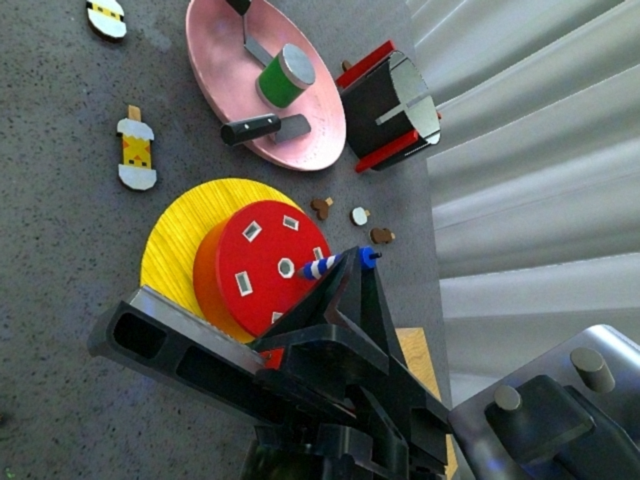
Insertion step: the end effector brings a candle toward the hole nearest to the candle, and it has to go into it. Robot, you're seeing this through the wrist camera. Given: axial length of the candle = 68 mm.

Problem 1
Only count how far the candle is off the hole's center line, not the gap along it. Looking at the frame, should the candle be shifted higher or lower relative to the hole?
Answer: Higher

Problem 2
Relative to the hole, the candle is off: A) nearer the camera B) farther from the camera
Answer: B

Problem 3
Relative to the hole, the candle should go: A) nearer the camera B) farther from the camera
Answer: A

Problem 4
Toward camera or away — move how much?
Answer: 2.6 mm toward the camera.
